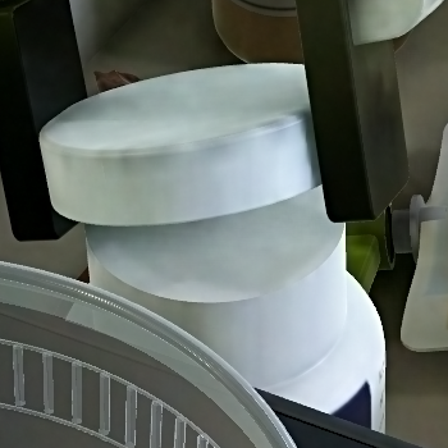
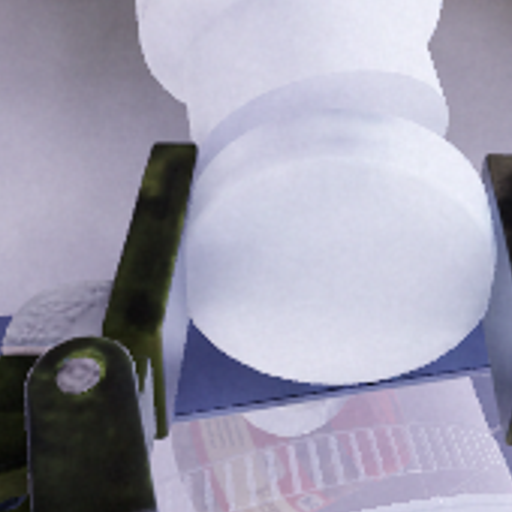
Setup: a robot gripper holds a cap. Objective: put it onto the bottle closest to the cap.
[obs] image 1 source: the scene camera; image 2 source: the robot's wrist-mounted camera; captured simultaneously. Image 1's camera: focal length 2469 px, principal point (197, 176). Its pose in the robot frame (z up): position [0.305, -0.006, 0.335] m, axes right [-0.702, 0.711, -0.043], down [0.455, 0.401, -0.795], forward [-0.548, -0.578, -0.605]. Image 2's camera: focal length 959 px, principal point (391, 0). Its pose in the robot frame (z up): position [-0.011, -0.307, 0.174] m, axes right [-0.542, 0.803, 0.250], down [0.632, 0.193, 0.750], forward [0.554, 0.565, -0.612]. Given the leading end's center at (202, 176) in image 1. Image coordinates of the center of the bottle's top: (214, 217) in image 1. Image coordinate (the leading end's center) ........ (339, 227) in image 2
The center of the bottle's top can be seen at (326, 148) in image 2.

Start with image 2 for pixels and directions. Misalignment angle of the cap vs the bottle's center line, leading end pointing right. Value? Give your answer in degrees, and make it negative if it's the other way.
10
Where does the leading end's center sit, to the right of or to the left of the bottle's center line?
left
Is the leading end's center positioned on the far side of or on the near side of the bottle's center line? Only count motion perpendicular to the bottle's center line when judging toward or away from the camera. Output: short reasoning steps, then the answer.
Image 2: leading end at (339, 227), bottle at (326, 148)
Image 1: leading end at (202, 176), bottle at (214, 217)
Let g be the gap along the axis, d the offset away from image 2's camera, and s the offset to the right in image 2
s ≈ -0.9 mm
In image 2 it looks 12.2 mm out along the axis: 0.86 g + 0.51 d = 12.2
In image 1 it looks 6.3 mm out along the axis: 0.79 g - 0.61 d - 0.09 s = 6.3
Solving: g = 11.4 mm, d = 4.6 mm
So: far side
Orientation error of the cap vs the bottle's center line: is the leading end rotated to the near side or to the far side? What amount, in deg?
far side, 20°
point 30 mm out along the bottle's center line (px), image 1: (207, 59)
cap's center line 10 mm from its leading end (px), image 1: (191, 113)
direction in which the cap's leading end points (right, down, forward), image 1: [0.17, 0.95, 0.27]
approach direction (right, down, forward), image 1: [0.04, 0.80, 0.60]
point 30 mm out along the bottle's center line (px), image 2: (370, 329)
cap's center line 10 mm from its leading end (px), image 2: (339, 276)
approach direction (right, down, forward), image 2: [-0.25, -0.75, 0.61]
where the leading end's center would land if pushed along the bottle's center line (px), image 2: (324, 163)
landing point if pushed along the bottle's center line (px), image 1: (205, 235)
